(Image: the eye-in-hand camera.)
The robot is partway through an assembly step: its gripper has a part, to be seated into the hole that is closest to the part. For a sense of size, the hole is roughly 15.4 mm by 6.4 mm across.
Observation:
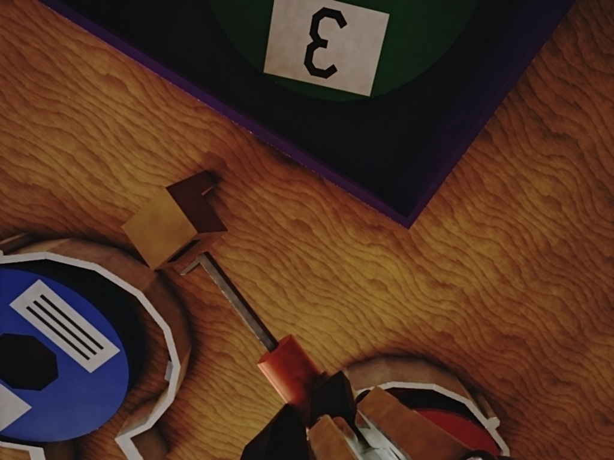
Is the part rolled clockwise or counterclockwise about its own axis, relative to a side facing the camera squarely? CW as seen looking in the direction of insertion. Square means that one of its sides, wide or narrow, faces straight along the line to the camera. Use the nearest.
counterclockwise
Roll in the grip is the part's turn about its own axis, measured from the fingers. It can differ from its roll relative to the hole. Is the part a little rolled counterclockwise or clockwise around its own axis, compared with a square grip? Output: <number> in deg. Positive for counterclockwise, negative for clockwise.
6
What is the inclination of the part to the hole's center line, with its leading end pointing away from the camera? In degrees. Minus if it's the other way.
-2
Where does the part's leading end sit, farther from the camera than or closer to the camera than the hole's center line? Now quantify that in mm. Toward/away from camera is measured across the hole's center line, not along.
2.8 mm farther
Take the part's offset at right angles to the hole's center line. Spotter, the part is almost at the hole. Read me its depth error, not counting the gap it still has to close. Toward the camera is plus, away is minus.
-2.8 mm
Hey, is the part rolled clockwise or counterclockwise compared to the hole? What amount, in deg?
3 degrees clockwise
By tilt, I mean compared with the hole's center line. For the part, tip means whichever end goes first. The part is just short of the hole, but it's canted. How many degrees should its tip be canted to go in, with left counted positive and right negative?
-2°
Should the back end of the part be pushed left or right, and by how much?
Left, 2°
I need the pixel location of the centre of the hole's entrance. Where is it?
(183, 251)
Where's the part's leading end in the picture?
(193, 261)
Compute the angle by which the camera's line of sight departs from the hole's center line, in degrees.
76
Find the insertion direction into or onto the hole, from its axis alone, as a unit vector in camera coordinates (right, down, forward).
[-0.60, -0.79, 0.09]
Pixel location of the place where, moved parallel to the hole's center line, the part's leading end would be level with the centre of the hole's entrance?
(186, 251)
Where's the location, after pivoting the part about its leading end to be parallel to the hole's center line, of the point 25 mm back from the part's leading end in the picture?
(227, 309)
